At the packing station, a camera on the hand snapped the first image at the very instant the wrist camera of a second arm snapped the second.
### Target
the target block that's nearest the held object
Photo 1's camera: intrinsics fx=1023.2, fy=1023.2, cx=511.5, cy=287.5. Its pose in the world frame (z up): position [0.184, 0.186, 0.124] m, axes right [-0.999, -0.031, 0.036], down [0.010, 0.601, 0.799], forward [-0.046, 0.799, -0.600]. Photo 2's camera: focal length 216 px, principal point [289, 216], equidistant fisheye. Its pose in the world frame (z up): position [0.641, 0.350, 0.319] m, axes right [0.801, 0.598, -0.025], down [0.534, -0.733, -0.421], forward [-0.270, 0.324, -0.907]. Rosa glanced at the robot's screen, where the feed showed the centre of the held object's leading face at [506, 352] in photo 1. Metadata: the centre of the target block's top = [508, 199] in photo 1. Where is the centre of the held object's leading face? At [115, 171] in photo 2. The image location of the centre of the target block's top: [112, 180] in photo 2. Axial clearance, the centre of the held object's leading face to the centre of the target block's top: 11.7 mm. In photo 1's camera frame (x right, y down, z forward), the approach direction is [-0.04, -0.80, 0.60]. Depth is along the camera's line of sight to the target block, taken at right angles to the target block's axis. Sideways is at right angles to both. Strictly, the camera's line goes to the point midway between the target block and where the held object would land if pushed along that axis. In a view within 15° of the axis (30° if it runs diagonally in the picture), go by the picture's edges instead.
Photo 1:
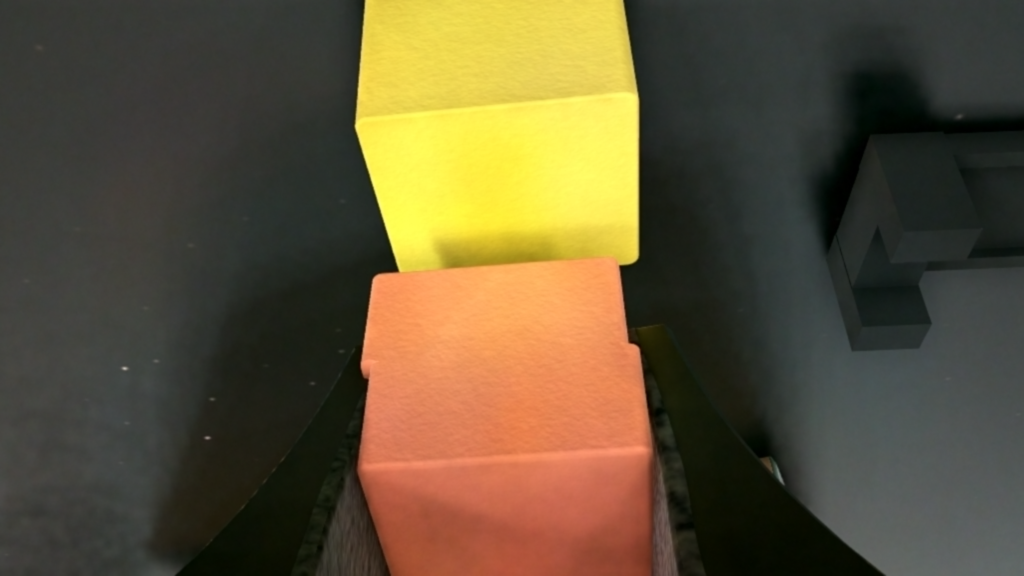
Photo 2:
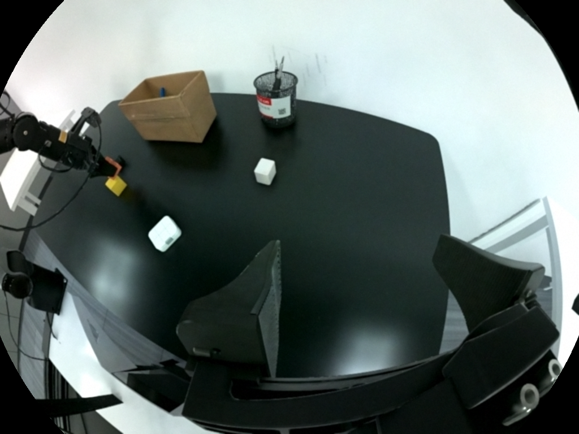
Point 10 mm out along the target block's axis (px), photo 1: [511, 256]
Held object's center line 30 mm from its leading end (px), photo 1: [507, 528]
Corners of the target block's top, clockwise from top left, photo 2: [113, 172], [119, 177], [110, 189], [105, 184]
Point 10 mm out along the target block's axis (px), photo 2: [109, 178]
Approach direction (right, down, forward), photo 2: [0.02, 0.42, 0.91]
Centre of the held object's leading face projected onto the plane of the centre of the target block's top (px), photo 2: [117, 174]
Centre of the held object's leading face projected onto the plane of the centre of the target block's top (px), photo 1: [504, 288]

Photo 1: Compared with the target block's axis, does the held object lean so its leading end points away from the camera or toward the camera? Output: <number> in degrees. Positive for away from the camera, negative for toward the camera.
+11

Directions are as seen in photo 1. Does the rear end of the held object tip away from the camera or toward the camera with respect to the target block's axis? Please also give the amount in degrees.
Toward, 11°

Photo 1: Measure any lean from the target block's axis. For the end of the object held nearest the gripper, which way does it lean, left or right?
left

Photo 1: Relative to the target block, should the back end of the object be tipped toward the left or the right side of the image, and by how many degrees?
Toward the right side, 2 degrees

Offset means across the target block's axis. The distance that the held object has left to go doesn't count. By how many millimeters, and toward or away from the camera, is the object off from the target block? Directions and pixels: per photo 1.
20.1 mm away from the camera.

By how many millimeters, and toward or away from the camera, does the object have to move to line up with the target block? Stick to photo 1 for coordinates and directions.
20.1 mm toward the camera.

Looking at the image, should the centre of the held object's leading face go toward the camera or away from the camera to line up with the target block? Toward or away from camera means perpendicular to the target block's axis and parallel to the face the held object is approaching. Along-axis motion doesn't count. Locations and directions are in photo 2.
Away
